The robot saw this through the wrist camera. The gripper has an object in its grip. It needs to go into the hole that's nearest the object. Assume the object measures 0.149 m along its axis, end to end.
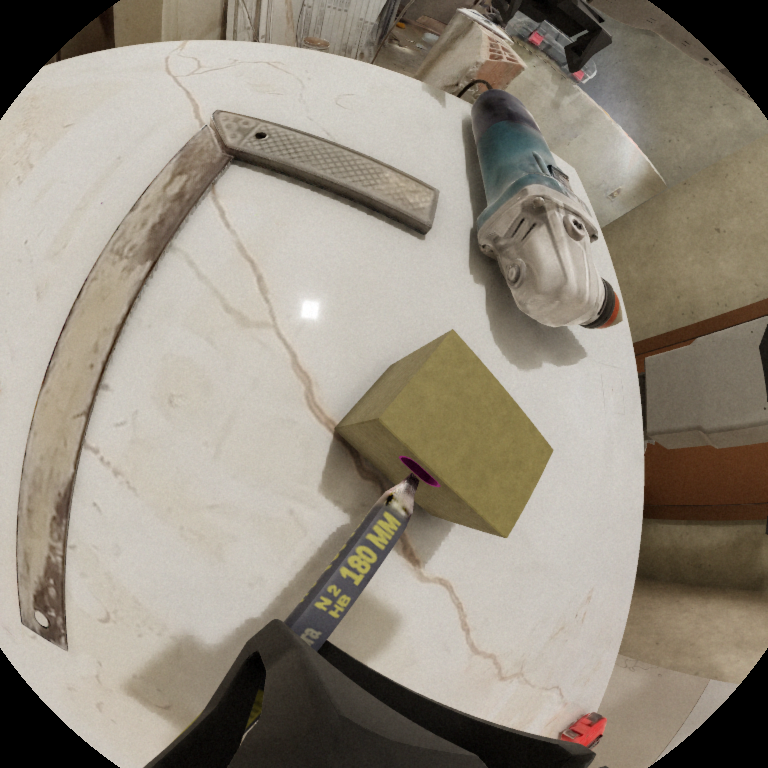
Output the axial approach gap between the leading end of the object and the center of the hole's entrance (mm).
1
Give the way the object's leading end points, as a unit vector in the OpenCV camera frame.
[0.53, -0.57, 0.63]
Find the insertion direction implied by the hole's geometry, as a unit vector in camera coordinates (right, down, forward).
[0.61, -0.69, 0.39]
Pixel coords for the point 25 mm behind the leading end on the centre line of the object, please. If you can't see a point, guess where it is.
(378, 531)
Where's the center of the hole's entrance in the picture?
(419, 471)
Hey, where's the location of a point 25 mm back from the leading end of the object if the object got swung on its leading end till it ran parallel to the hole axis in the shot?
(372, 531)
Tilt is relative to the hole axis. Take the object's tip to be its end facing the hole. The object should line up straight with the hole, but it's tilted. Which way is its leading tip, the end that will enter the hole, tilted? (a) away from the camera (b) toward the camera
a
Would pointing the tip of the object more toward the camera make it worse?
No
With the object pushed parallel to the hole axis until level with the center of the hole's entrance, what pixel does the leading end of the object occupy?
(417, 473)
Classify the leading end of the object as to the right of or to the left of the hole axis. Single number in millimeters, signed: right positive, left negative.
0
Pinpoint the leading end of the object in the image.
(415, 477)
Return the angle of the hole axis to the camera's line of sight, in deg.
75.3
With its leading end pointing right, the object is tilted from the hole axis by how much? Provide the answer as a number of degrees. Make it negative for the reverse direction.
-3.3
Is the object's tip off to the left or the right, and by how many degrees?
The left, 3.3°
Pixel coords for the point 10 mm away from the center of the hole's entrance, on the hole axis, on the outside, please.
(402, 494)
